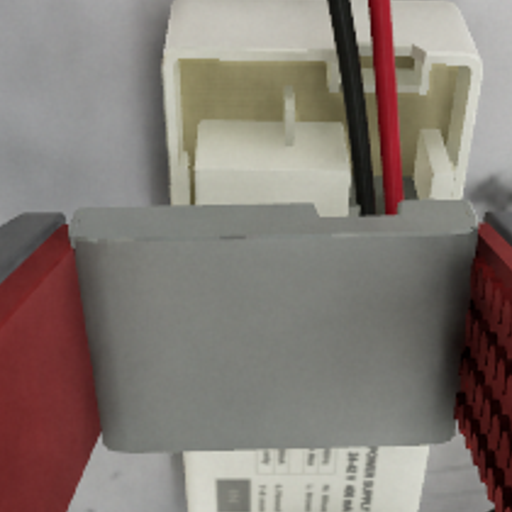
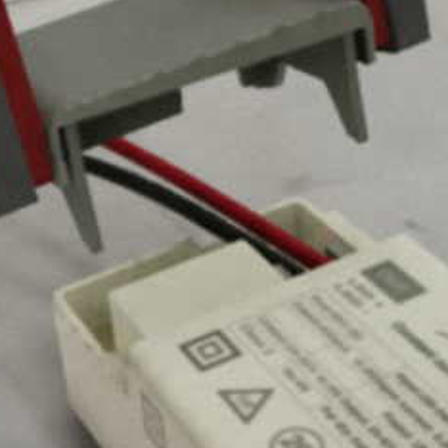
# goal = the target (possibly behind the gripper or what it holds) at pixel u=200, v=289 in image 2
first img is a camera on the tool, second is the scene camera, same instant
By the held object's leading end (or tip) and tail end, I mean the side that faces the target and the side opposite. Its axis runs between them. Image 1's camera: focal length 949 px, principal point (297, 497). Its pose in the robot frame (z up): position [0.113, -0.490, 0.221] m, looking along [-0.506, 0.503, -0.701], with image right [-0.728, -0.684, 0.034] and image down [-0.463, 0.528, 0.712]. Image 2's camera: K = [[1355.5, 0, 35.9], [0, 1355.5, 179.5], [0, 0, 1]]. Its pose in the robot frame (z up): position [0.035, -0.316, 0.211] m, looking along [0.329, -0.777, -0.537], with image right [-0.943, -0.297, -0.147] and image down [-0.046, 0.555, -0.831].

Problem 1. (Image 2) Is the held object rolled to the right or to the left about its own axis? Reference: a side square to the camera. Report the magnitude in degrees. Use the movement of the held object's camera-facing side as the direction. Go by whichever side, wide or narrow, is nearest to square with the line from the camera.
26° right
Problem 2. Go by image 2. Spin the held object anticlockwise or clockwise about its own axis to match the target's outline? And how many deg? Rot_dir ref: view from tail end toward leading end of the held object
2° clockwise
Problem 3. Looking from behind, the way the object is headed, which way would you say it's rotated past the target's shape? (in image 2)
Counterclockwise.
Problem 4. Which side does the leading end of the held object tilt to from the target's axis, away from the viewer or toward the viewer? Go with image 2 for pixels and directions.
toward
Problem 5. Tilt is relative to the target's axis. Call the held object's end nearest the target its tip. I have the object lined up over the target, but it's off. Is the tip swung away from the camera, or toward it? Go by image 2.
Toward the camera.
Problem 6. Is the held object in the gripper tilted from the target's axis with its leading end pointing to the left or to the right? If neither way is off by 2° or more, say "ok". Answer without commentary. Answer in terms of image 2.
right
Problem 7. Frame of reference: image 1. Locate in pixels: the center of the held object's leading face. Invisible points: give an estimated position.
(275, 289)
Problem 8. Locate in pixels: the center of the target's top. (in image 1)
(272, 214)
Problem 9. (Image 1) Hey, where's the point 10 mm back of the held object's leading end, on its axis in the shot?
(276, 329)
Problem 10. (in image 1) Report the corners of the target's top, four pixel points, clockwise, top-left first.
(192, 166), (352, 169), (345, 258), (196, 256)
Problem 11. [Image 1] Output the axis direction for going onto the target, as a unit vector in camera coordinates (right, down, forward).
[-0.03, -0.71, 0.70]
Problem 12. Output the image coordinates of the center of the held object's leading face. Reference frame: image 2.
(185, 164)
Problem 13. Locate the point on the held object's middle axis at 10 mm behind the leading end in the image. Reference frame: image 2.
(172, 86)
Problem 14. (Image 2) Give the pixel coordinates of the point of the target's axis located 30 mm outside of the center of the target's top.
(177, 77)
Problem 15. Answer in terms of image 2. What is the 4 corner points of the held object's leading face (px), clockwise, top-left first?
(12, 187), (262, 89), (368, 140), (93, 255)
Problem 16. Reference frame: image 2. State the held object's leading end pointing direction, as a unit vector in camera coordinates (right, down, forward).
[0.20, 0.88, 0.43]
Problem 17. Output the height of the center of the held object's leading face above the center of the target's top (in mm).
18.2
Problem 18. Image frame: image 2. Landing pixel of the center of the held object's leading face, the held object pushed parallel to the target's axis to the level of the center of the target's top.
(198, 287)
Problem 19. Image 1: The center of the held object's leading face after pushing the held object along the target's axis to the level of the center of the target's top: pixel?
(272, 211)
